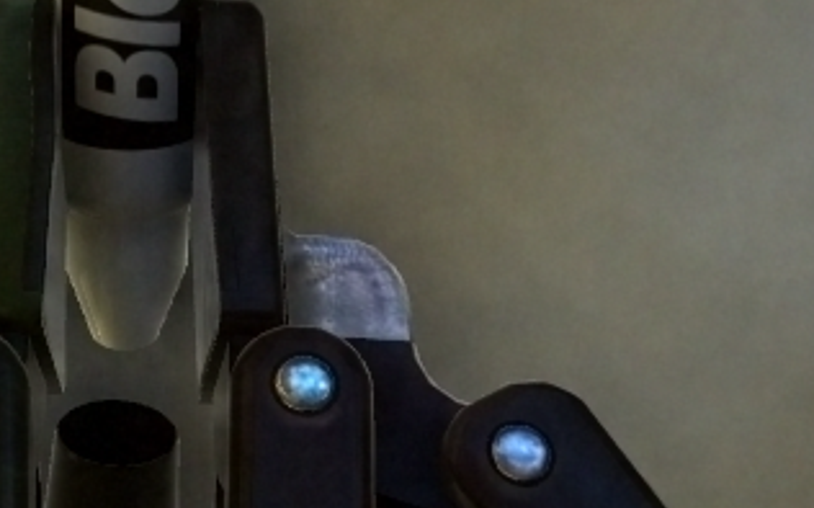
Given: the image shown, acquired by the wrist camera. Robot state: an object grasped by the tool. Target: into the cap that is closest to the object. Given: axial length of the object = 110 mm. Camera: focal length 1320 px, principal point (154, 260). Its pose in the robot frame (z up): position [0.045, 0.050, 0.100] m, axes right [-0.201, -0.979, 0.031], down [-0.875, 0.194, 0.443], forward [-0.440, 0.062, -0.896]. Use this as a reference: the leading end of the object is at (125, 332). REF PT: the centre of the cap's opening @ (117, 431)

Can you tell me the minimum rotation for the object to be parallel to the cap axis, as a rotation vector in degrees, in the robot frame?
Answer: [1, 3, -3]
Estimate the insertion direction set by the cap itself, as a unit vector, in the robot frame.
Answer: [-0.96, 0.27, 0.00]
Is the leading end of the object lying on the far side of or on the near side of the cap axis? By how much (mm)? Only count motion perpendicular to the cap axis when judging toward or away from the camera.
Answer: 0.4 mm to the near side
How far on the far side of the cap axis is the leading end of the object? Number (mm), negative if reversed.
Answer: -0.4
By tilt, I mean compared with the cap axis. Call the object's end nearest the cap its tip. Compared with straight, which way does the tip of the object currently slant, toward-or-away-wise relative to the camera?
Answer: Away from the camera
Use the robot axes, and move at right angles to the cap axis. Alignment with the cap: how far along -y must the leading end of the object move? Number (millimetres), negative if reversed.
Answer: -0.1
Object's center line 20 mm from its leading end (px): (126, 182)
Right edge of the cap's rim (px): (175, 436)
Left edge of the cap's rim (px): (58, 427)
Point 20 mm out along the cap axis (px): (127, 290)
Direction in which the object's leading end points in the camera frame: [-0.02, 0.87, 0.49]
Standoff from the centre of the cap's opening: 14.5 mm
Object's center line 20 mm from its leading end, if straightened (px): (136, 178)
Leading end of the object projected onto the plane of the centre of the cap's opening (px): (117, 433)
